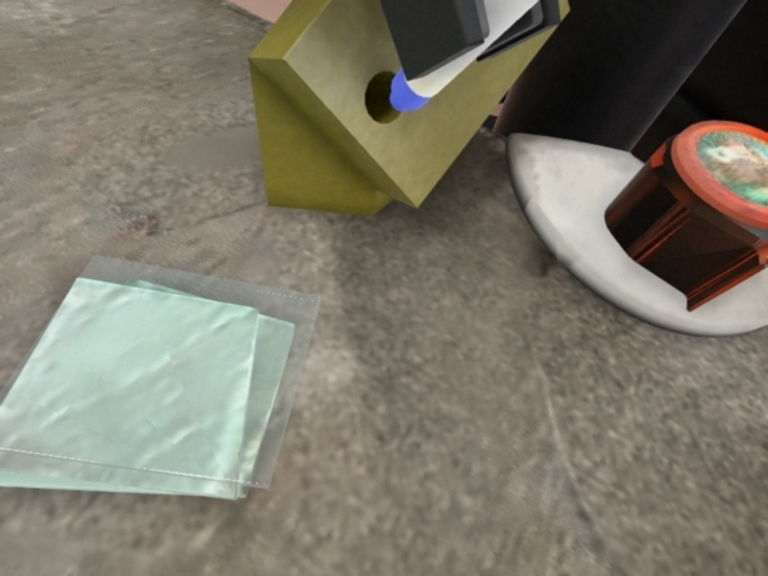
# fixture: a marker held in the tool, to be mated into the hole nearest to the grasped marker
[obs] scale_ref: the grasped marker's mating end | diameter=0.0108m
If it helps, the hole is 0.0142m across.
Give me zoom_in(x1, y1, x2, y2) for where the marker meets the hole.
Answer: zoom_in(350, 50, 450, 150)
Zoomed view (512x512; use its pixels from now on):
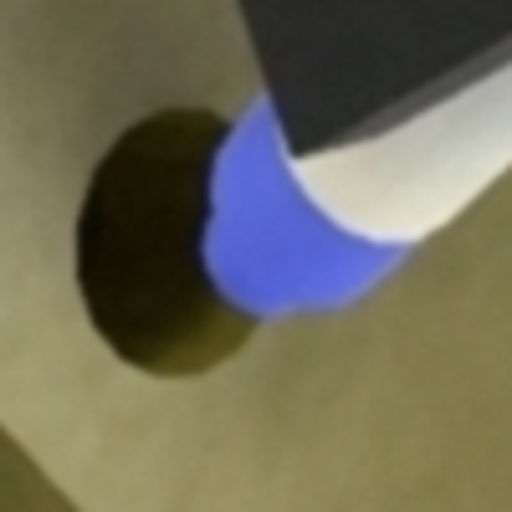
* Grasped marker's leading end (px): [256, 256]
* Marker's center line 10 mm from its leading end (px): [343, 166]
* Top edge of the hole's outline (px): [200, 107]
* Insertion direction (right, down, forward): [-0.55, -0.41, 0.73]
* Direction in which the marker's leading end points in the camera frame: [-0.41, 0.06, 0.91]
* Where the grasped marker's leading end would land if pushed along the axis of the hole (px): [182, 245]
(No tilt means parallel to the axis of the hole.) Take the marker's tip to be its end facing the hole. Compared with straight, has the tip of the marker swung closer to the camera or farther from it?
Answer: farther
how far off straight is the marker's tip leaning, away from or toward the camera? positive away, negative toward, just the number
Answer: +10.5°
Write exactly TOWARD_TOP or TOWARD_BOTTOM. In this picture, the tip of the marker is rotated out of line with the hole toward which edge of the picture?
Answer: TOWARD_BOTTOM
